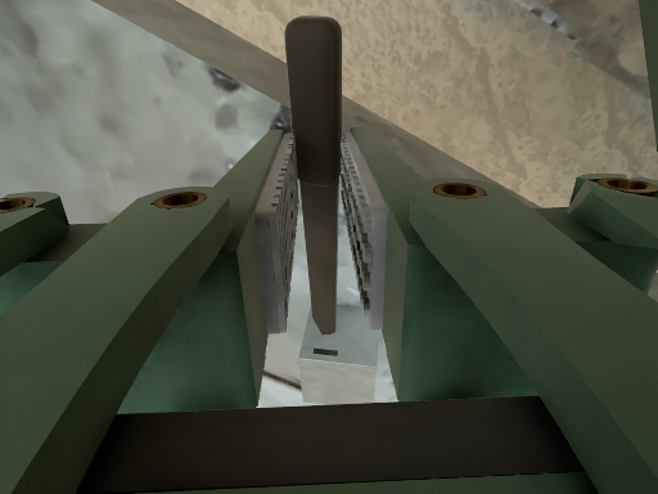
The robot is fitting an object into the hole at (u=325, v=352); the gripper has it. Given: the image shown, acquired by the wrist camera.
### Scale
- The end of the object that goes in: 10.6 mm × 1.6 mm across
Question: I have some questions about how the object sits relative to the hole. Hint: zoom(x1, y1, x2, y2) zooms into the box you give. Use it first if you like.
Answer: zoom(230, 240, 420, 430)
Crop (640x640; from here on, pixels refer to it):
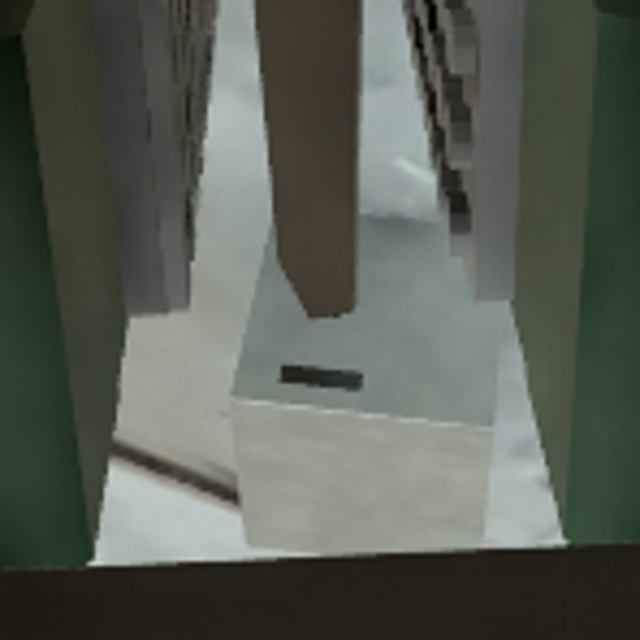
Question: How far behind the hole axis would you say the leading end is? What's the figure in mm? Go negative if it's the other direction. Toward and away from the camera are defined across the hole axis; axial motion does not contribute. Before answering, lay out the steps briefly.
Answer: Leading end at (318, 317), hole at (320, 377)
Gap along the axis ≈ 27.0 mm
Pushed straight in, it lands at (323, 436)
Its miss has a component of 59.3 px toward the viewer
Scale that way ≈ 5.94 px/mm
Offset = 59.3 / 5.94 = 10.0 mm
=> -10.0
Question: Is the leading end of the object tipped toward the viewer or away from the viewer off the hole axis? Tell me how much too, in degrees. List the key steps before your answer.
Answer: Leading end at (318, 317)
50 mm back along its center line: (306, 15)
If it were straight, that would be at (305, 20)
The difference has a component of 5.1 px away from the viewer
At about 6.05 px/mm, that's 5.1 / 6.05 = 0.8 mm
Its rear end leans asin(0.8 / 50) = 1° that way, so its leading end points toward the viewer
=> toward, 1 deg
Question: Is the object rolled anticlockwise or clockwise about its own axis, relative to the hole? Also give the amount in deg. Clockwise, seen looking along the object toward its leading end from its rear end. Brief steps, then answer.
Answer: Across its leading end, its midline runs from (307, 314) to (328, 320)
Matched to the hole, that would run from (307, 316) to (328, 318)
So it's rolled about 11° clockwise
=> clockwise, 11 deg
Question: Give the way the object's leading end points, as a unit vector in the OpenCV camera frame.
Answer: [0.02, 0.78, 0.63]
